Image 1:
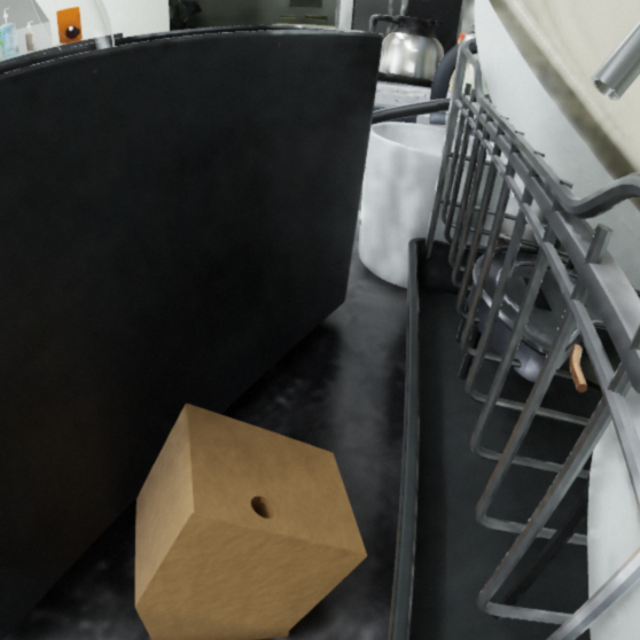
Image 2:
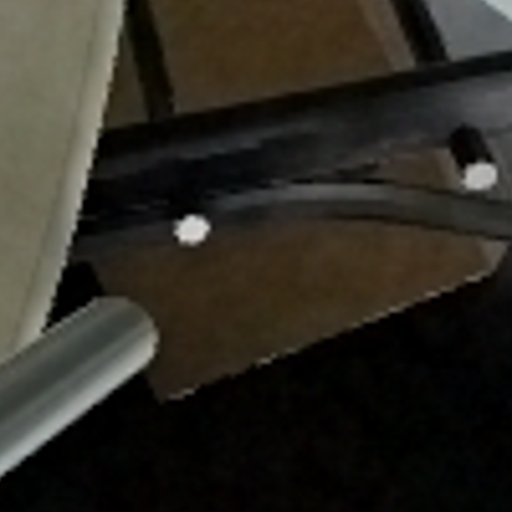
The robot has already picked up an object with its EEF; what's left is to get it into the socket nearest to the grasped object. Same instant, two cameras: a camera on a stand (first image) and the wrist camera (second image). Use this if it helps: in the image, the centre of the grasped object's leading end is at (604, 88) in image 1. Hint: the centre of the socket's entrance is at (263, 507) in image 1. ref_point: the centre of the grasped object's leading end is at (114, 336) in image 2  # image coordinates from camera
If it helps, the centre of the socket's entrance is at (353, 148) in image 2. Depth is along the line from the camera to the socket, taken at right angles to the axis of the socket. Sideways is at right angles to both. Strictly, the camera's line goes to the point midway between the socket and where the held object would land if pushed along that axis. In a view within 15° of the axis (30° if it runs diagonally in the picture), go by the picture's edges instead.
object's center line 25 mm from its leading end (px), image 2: (24, 399)
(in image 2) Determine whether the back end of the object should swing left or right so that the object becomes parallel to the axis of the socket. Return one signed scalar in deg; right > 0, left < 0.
2
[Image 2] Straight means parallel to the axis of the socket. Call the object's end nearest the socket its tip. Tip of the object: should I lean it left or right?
Left.
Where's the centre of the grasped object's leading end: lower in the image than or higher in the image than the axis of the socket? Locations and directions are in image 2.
higher
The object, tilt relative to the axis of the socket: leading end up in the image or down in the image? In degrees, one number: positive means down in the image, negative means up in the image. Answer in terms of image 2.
1
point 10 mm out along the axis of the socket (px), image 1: (283, 481)
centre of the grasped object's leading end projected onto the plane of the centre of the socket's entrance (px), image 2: (340, 129)
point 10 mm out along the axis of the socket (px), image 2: (341, 160)
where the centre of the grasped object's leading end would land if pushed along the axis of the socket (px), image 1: (272, 508)
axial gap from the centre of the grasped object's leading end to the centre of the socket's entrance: 0.1232 m
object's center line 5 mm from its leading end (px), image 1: (617, 72)
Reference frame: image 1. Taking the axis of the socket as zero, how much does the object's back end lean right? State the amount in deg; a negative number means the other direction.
1
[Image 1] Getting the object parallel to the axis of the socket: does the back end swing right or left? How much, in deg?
left, 1 degree
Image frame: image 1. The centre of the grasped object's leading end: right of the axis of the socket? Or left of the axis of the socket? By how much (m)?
right, 0.0020 m
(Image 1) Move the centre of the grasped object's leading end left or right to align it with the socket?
left
